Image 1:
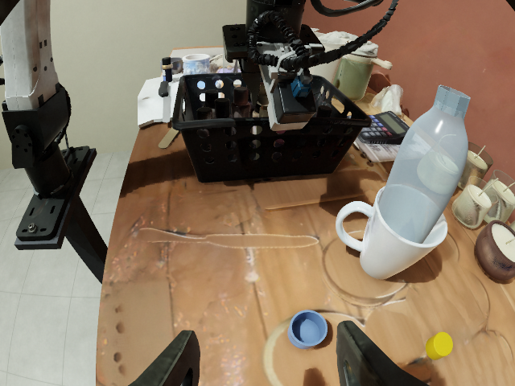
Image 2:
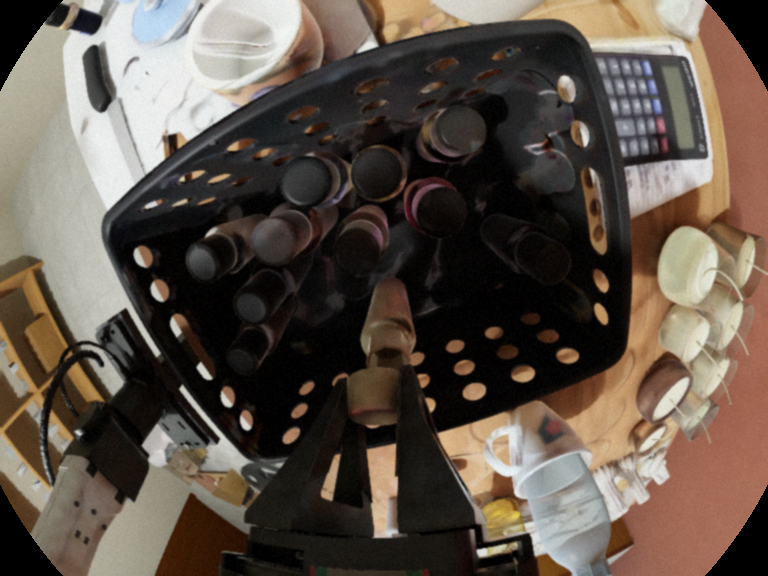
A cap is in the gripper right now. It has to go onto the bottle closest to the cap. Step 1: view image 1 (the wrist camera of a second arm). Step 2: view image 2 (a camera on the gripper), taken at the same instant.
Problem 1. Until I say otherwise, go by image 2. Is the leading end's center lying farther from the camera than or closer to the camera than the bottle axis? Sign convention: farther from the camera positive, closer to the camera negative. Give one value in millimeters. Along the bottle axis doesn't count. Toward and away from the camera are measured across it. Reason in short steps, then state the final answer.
Image 2: leading end at (376, 379), bottle at (388, 362)
Image 1: leading end at (264, 98), bottle at (268, 107)
Let g be the gap along the axis, d the offset away from image 2's camera, and s the offset to the right in image 2
s ≈ -5.5 mm
In image 2 it looks 7.6 mm out along the axis: 0.6 g + 0.8 d + 0.02 s = 7.6
In image 1 it looks 11.7 mm out along the axis: 0.91 g - 0.4 d - 0.04 s = 11.7
Solving: g = 12.7 mm, d = 0.1 mm
So: 0.1
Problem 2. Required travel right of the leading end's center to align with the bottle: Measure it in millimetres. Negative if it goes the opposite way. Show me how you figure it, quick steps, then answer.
Leading end at (376, 379), bottle at (388, 362)
Gap along the axis ≈ 12.6 mm
Pushed straight on, it lands at (377, 363)
Its miss has a component of 11.1 px left
Scale that way ≈ 2.0 px/mm
Offset = 11.1 / 2.0 = 5.6 mm
So: 5.6
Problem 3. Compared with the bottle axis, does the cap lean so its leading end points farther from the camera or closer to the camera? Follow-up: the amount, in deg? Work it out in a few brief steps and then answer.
If it were straight, the cap would be seen about 40° from end-on
It's seen about 64° from end-on
Its back end leans 64 - 40 = 24° farther from the camera, so its leading end points closer to the camera
So: 24° closer
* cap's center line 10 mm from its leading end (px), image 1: (265, 93)
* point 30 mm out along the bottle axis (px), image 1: (270, 87)
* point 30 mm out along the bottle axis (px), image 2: (388, 405)
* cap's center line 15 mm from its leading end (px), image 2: (377, 408)
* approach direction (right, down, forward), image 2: [0.01, -0.38, 0.92]
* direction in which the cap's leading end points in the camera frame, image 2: [-0.06, -0.73, 0.68]
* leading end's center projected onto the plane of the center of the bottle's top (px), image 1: (264, 107)
